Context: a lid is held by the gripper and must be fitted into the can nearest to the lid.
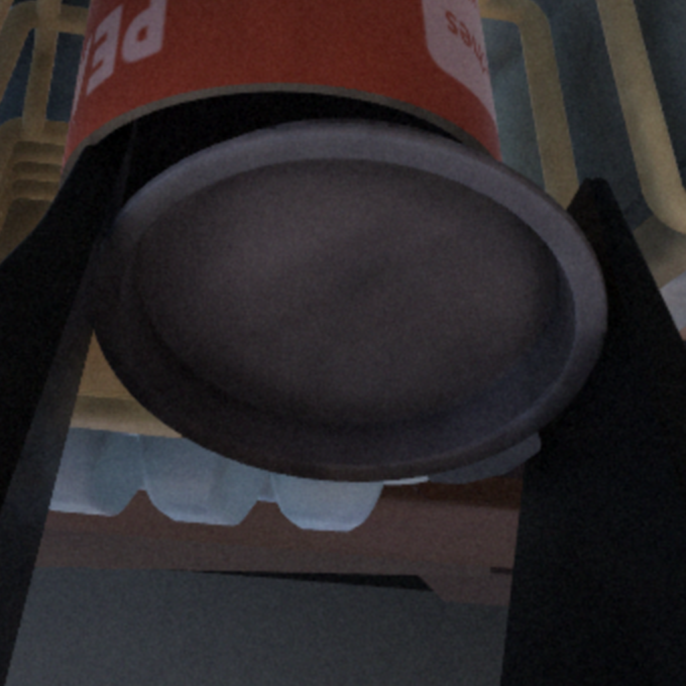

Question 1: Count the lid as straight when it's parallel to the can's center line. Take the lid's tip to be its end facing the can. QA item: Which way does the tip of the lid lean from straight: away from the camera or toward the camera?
The tip leans 20° away from the camera.
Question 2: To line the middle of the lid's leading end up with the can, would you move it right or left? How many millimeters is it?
Left, 9 mm
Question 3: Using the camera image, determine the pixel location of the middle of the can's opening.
(280, 209)
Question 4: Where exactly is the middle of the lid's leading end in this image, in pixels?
(342, 286)
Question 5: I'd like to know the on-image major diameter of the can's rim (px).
423 px
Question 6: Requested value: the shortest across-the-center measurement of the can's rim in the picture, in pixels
202 px
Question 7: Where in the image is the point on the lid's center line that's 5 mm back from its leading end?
(341, 313)
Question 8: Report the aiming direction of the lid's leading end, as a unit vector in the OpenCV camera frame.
[0.10, -0.60, 0.80]
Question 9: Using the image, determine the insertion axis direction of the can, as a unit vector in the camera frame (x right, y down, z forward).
[0.04, -0.83, 0.55]
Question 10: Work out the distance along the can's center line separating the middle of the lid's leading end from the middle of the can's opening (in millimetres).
11 mm
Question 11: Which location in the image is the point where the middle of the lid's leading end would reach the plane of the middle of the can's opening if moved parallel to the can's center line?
(341, 217)
